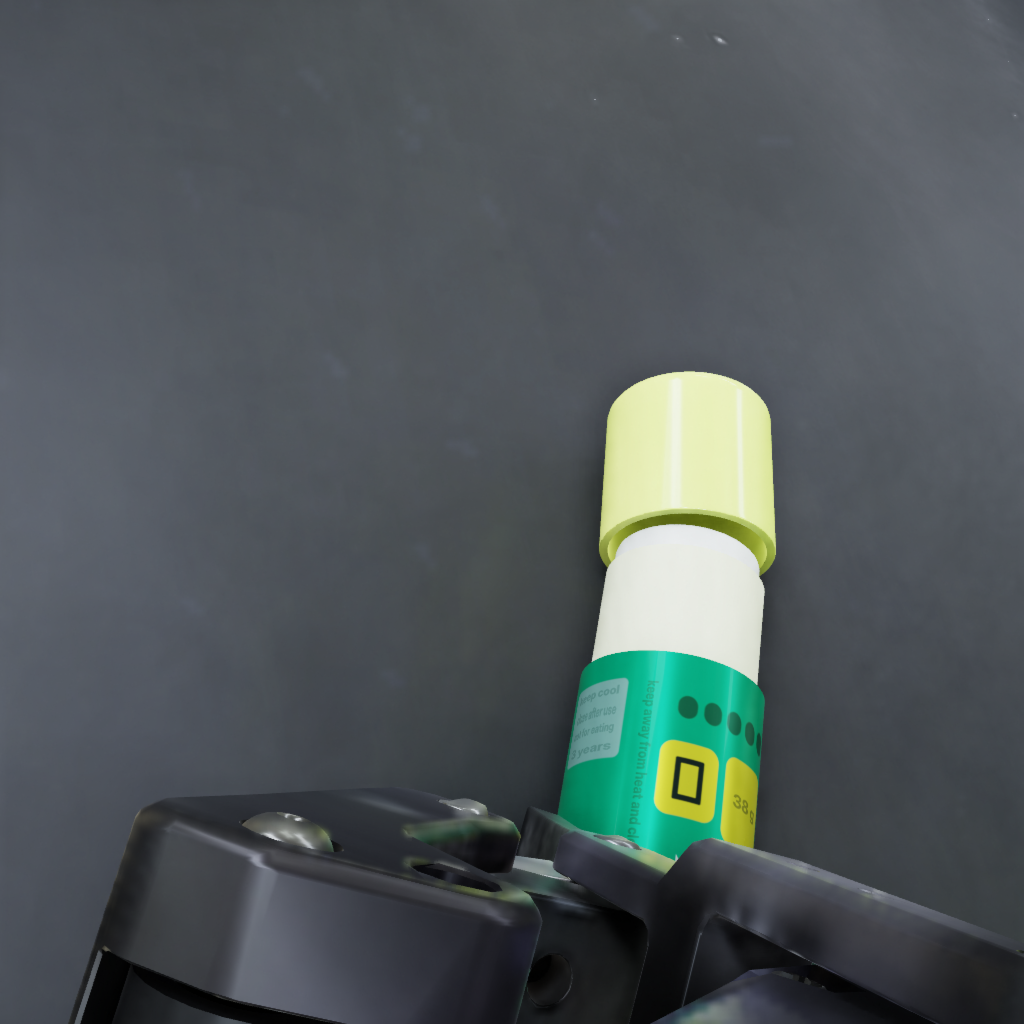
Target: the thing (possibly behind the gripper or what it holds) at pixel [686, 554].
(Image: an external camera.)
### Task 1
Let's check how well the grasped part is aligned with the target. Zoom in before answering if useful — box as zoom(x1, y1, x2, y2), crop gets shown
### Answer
zoom(420, 424, 1020, 1024)
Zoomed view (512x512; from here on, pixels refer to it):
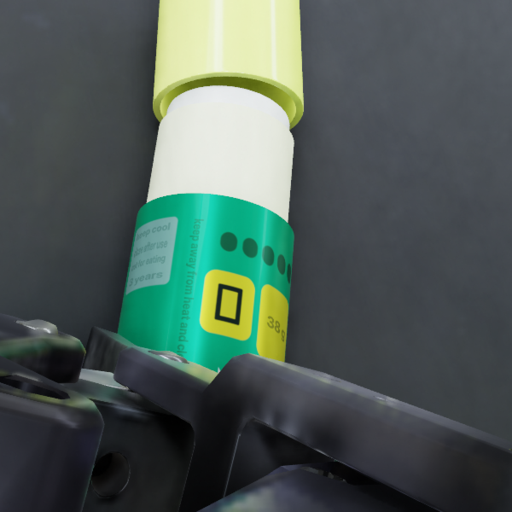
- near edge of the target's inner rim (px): (227, 76)
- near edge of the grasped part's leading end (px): (228, 84)
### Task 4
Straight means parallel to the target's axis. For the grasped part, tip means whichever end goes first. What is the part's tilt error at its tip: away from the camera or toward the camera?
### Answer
The tip is off by 2° away from the camera.
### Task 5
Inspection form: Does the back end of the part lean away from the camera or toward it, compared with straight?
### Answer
The back end leans 2° toward the camera.
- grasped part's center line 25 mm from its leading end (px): (214, 229)
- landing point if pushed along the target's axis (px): (228, 108)
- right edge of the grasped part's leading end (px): (289, 123)
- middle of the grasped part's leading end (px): (227, 117)
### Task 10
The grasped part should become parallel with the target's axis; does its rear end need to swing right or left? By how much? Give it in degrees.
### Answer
5° right
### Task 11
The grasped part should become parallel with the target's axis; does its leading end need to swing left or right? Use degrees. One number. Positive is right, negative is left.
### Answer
-5
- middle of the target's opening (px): (227, 110)
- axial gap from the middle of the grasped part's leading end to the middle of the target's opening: 0.20 cm
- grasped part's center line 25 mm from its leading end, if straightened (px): (226, 232)
